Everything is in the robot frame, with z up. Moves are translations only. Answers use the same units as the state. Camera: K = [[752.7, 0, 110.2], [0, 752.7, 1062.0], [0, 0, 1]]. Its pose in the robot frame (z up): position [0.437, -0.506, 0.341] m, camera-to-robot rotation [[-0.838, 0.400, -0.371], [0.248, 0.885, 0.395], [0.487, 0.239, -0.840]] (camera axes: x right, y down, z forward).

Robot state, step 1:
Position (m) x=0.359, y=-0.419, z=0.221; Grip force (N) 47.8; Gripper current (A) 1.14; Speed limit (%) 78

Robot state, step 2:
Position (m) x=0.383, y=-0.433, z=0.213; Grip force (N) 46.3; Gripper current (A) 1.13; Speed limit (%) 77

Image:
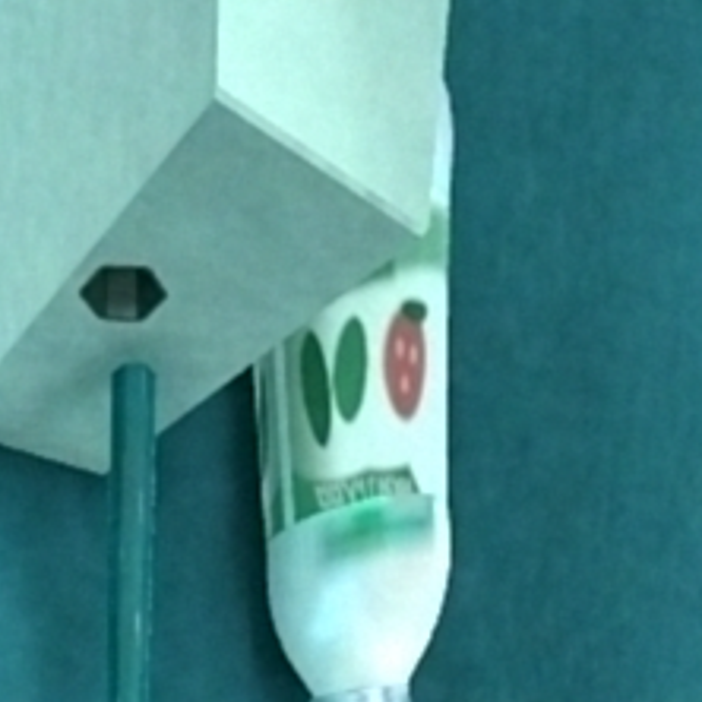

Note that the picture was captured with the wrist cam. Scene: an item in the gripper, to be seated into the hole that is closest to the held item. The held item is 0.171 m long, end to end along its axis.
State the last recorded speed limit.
77%
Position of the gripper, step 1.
x=0.359, y=-0.419, z=0.221
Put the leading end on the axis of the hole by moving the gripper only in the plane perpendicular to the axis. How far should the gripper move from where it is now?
x=0.007, y=-0.002, z=0.009
